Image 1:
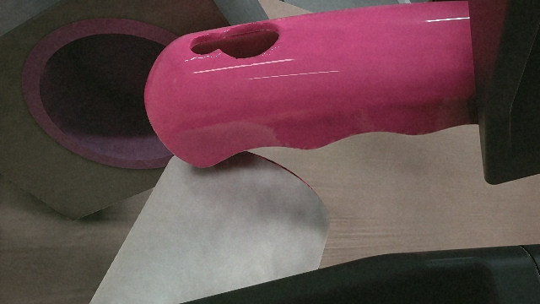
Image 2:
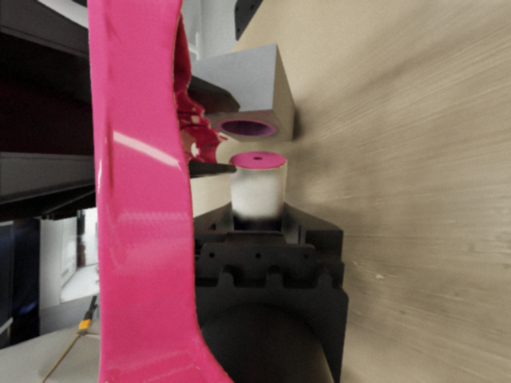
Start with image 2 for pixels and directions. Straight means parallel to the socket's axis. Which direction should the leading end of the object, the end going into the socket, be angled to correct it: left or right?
right
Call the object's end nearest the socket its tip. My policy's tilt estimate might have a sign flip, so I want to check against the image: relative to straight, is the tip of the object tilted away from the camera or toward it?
The tip is tilted toward the camera.
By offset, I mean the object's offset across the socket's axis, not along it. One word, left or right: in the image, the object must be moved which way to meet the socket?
left
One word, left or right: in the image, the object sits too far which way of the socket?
right
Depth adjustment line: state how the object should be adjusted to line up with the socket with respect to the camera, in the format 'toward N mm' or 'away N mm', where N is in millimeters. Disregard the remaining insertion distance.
away 31.1 mm
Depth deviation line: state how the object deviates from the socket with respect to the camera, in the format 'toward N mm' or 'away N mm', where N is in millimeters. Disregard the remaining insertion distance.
toward 31.1 mm
